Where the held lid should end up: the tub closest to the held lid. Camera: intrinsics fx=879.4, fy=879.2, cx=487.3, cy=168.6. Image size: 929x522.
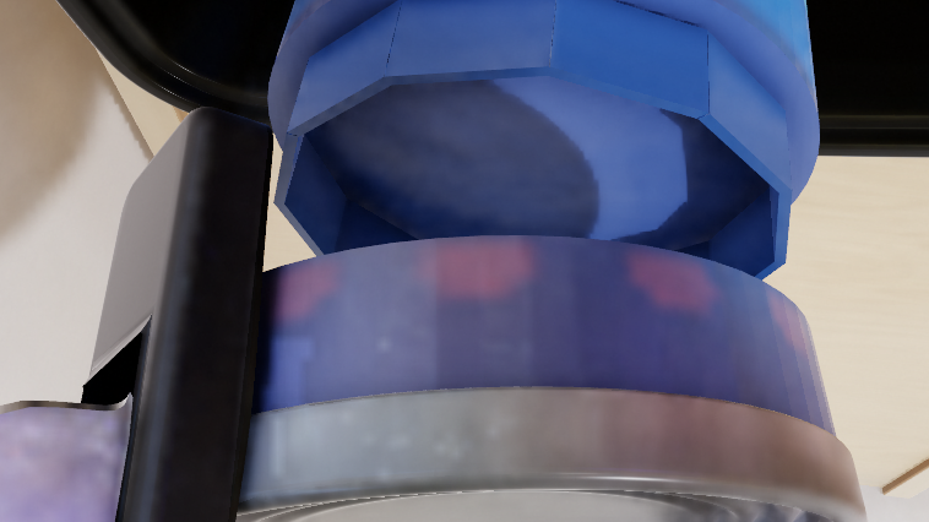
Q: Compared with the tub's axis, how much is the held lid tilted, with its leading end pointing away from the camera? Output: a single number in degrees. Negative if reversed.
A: 0
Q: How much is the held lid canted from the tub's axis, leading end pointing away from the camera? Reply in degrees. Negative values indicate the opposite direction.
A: 0
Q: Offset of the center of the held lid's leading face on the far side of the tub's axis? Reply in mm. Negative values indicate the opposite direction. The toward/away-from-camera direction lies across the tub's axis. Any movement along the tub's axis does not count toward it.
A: -0.3
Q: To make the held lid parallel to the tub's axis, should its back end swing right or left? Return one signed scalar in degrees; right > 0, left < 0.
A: -9
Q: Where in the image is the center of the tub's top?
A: (525, 234)
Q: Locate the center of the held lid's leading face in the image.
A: (485, 382)
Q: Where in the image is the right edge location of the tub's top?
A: (781, 266)
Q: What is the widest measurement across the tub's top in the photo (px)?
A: 519
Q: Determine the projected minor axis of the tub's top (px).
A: 259
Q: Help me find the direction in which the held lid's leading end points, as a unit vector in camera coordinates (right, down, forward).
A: [-0.03, -0.84, 0.53]
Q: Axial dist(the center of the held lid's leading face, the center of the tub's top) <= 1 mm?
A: no
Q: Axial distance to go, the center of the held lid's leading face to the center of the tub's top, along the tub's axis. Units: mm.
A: 20.3 mm
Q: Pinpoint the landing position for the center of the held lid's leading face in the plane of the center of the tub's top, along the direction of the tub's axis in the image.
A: (504, 230)
